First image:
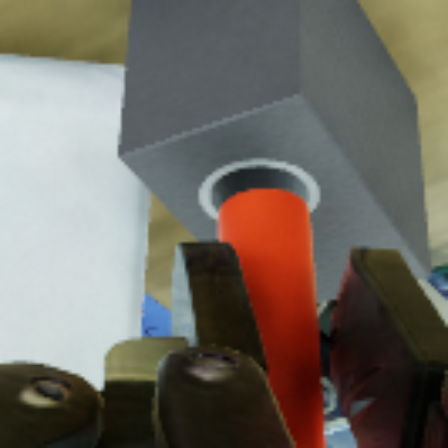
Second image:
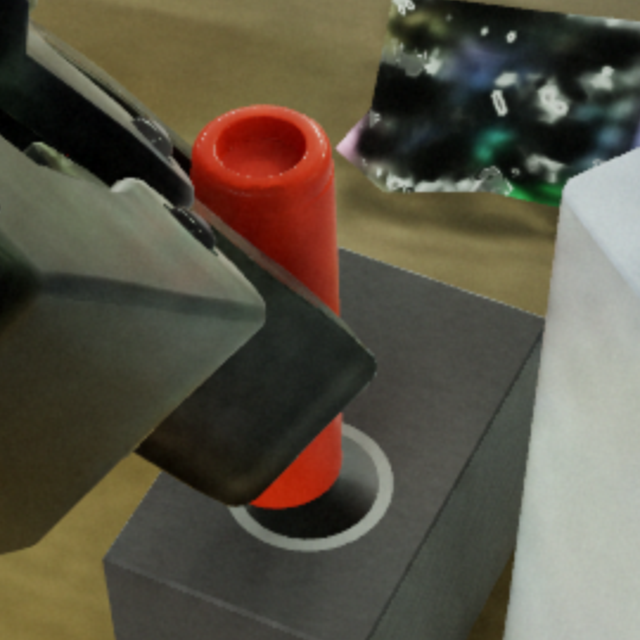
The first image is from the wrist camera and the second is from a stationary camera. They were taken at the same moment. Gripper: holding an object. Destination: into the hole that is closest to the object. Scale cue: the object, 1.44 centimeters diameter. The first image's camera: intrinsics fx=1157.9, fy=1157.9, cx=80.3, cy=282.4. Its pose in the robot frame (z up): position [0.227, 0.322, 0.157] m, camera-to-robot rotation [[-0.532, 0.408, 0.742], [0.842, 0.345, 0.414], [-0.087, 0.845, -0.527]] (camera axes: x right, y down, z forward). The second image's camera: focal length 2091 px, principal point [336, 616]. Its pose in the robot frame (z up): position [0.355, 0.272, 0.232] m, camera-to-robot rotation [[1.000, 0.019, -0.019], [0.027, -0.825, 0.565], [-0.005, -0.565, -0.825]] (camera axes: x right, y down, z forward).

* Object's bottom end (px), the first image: [263, 214]
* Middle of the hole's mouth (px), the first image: [258, 196]
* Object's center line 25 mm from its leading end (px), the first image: [270, 353]
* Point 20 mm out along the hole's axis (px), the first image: [258, 300]
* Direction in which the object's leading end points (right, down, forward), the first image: [0.04, -0.86, 0.51]
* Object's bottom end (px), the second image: [278, 460]
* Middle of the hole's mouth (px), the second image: [308, 482]
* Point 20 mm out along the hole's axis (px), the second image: [305, 367]
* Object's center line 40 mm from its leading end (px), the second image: [263, 185]
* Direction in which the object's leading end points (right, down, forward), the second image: [0.01, 0.61, 0.79]
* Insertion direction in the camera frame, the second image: [0.00, 0.57, 0.82]
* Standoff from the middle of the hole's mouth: 6.1 mm
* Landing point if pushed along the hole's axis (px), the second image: [279, 494]
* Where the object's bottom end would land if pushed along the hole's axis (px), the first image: [263, 183]
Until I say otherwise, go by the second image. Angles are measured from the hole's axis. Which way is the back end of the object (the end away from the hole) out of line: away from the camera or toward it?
Away from the camera
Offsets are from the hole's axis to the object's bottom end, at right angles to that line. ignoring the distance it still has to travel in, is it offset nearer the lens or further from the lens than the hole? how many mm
nearer the lens, 1.5 mm
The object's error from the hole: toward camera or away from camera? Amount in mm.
Toward camera, 1.5 mm.
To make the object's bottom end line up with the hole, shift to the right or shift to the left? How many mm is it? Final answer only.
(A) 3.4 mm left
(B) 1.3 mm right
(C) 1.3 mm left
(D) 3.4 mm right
D
